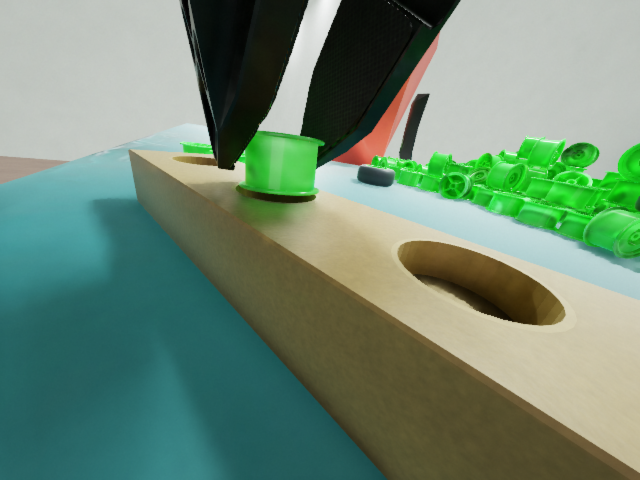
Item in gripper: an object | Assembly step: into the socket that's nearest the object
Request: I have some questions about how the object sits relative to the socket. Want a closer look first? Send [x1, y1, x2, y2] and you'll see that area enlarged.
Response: [180, 110, 340, 270]
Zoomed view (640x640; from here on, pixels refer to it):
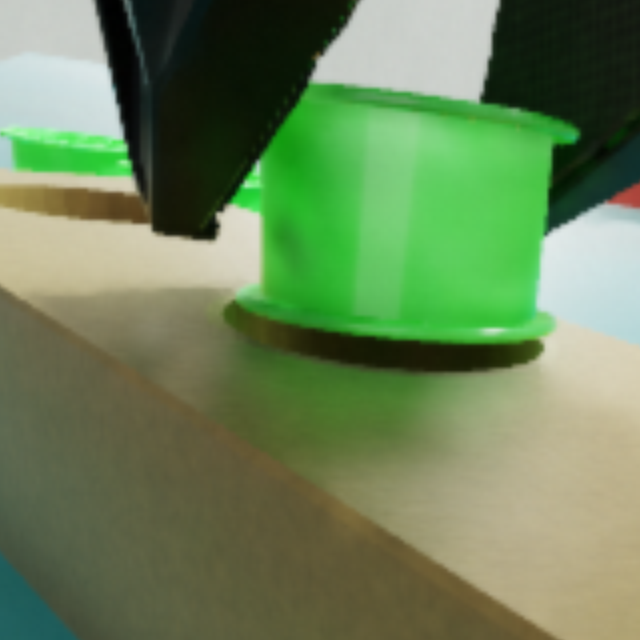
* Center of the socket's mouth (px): [389, 325]
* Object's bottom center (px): [401, 315]
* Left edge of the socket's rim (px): [224, 306]
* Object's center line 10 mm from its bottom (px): [407, 190]
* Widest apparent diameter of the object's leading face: 321 px
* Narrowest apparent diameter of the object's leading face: 42 px
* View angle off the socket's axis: 76.8°
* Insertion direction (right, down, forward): [-0.15, 0.90, 0.41]
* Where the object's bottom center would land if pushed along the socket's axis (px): [400, 331]

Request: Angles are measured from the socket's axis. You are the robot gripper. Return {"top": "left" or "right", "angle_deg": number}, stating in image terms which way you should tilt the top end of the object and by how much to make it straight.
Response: {"top": "right", "angle_deg": 1.7}

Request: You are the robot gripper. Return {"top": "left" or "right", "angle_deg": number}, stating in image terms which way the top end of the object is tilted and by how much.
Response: {"top": "left", "angle_deg": 1.7}

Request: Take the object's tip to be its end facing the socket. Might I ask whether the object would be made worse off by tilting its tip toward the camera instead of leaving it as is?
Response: Yes

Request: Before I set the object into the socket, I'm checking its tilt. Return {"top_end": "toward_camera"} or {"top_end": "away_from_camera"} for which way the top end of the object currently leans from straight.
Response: {"top_end": "away_from_camera"}

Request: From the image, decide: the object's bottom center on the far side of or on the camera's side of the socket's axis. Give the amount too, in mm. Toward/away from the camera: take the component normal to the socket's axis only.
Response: 2 mm to the camera's side

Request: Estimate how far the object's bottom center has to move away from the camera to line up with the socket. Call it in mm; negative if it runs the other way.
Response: 2
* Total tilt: 5.3°
